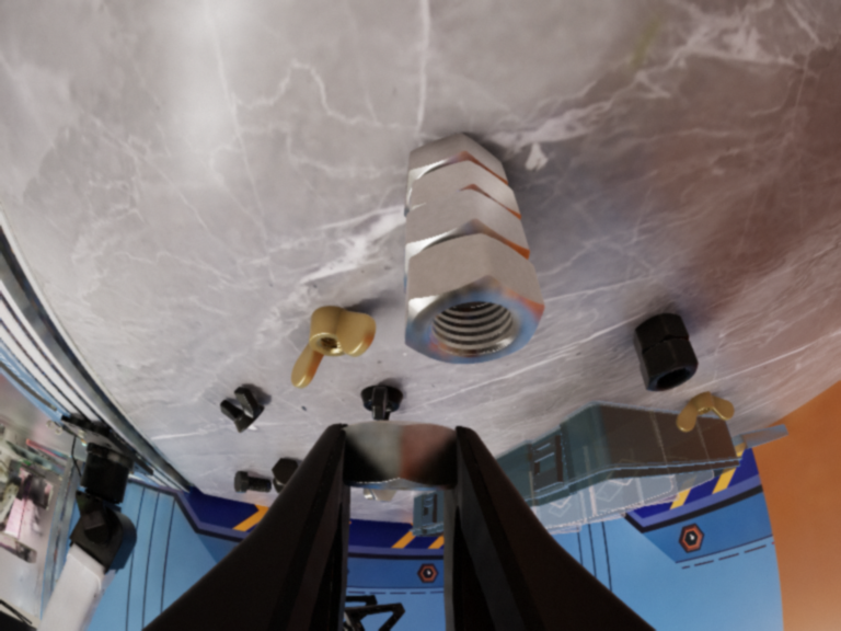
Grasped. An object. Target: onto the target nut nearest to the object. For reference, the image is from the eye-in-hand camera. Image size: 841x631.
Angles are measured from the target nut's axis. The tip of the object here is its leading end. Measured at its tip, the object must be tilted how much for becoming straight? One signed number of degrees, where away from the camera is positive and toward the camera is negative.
+10°

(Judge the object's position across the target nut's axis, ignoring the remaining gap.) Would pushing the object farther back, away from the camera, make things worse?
Yes

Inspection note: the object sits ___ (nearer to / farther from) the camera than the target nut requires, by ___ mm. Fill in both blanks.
Farther from, 19.6 mm

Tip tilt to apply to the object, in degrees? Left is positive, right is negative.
+2°

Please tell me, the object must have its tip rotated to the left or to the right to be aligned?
To the left.

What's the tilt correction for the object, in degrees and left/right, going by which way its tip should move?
2° left

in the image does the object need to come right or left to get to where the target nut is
right

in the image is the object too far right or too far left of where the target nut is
too far left
